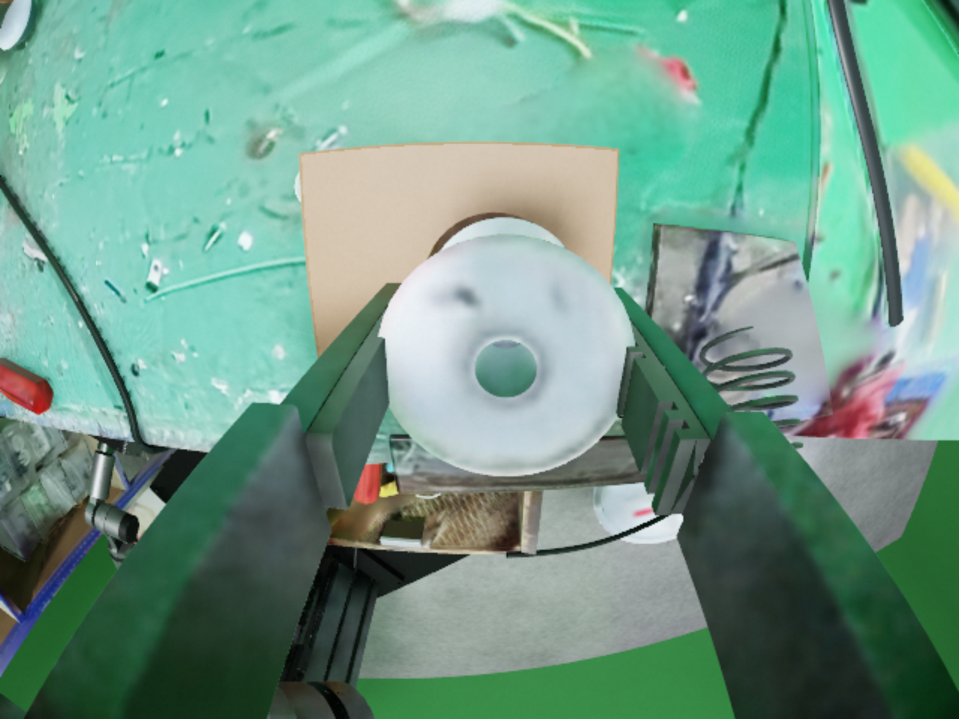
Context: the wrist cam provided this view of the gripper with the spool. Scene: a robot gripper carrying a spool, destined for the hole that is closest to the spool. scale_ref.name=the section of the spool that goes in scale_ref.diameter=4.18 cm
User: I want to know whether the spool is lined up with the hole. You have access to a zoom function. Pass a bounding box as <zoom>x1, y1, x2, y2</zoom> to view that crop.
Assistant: <zoom>340, 130, 650, 440</zoom>
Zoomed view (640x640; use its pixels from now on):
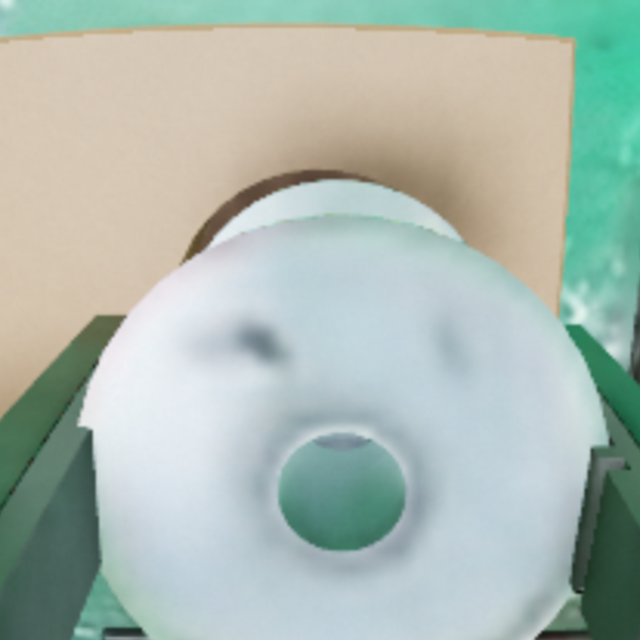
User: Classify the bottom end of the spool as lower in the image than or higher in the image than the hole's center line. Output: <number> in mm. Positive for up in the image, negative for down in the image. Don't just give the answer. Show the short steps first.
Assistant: Leading end at (338, 337), hole at (319, 317)
Gap along the axis ≈ 12.4 mm
Pushed straight in, it lands at (335, 315)
Its miss has a component of 1.3 px up in the image
Scale that way ≈ 6.63 px/mm
Offset = 1.3 / 6.63 = 0.2 mm
=> +0.2
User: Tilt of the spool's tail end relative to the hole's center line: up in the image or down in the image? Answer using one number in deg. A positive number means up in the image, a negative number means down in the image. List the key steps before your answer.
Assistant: Leading end at (338, 337)
50 mm back along its center line: (347, 459)
If it were straight, that would be at (357, 496)
The difference has a component of 36.4 px up in the image
At about 11.41 px/mm, that's 36.4 / 11.41 = 3.2 mm
Its tail end leans asin(3.2 / 50) = 4° that way, so its leading end points down in the image
=> +4
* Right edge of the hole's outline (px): (466, 319)
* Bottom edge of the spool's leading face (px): (335, 485)
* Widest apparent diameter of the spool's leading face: 312 px
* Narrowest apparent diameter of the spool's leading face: 303 px
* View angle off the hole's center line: 14°
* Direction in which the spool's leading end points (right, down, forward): [0.04, -0.34, 0.94]
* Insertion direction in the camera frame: [0.02, -0.40, 0.92]
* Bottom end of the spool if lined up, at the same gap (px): (320, 338)
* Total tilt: 4°
